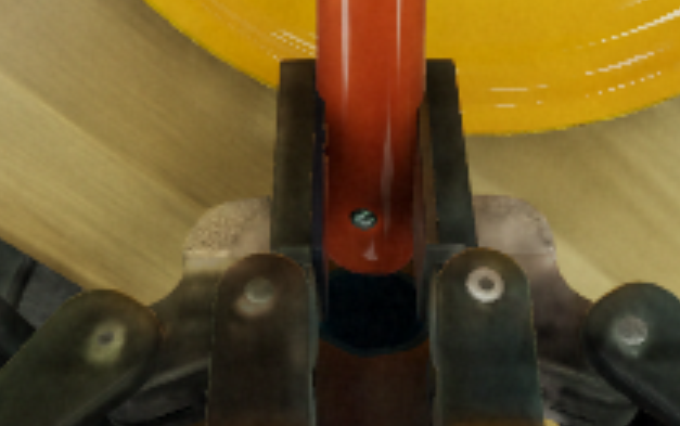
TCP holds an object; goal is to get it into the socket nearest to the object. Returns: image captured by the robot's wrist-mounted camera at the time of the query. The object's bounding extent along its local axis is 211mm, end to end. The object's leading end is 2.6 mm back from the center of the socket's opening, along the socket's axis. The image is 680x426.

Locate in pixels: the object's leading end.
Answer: [370, 264]

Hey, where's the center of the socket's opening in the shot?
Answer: [370, 308]

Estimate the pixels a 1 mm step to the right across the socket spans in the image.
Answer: 5.6

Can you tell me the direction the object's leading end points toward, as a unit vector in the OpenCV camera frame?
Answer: [-0.02, 0.78, 0.62]

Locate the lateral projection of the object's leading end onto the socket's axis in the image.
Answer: [370, 300]

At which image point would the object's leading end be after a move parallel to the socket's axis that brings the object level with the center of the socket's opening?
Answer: [370, 272]

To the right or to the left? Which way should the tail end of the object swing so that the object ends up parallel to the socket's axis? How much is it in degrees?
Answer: 1° left

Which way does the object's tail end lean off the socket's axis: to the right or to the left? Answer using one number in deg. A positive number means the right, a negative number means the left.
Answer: 1

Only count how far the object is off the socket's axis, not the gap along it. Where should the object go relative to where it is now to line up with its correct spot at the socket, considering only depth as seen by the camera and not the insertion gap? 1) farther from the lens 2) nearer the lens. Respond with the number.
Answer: 2

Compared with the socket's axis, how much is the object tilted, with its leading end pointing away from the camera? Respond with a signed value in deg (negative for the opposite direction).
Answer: -10

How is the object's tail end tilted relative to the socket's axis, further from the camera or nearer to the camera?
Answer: Further
